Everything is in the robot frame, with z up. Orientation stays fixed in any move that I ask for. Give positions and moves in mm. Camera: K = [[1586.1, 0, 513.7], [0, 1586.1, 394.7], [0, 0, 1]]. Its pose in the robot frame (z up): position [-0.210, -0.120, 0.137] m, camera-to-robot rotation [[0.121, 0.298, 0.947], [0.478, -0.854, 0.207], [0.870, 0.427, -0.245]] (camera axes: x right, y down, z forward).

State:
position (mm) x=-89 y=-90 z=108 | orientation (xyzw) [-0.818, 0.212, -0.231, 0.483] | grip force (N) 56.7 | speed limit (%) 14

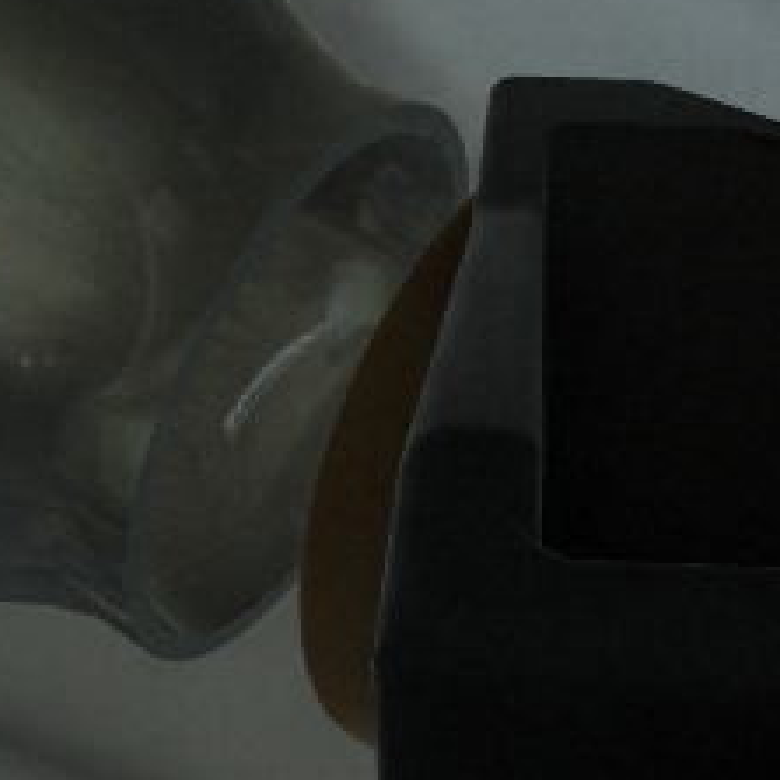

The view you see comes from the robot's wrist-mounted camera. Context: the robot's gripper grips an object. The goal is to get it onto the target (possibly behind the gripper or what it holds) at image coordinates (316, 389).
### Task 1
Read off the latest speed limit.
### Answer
14%

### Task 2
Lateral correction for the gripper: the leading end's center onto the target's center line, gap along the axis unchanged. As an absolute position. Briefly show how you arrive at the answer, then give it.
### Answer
Now at x=-89 y=-90 z=108
Move by x=-18 y=-6 z=0
x: -89 - 18 = -107
y: -90 - 6 = -96
z: 108 + 0 = 108
=> x=-107 y=-96 z=108

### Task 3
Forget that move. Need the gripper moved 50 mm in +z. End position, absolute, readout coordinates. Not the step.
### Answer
x=-89 y=-90 z=158
